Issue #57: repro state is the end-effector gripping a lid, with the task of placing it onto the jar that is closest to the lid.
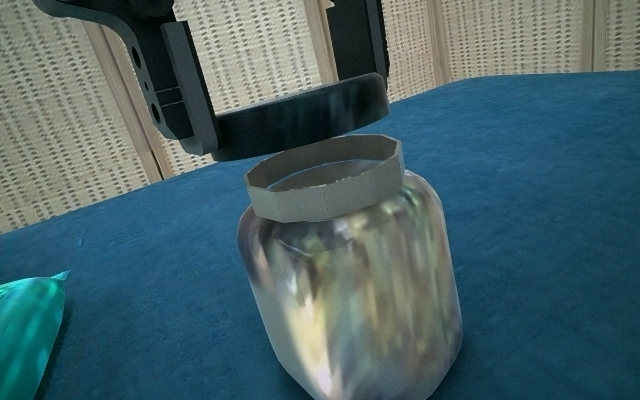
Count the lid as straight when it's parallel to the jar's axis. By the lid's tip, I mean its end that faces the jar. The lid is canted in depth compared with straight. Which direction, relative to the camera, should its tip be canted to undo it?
Away from the camera
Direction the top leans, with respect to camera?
Away from the camera.
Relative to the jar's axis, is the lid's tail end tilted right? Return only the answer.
no
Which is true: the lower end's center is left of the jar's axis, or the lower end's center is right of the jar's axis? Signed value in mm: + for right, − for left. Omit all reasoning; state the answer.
-5.3
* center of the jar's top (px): x=320, y=158
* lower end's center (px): x=300, y=133
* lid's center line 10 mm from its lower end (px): x=293, y=107
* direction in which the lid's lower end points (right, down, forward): [0.26, 0.92, 0.28]
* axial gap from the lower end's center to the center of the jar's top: 11.0 mm
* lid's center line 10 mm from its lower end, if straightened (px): x=294, y=107
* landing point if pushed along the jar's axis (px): x=307, y=161
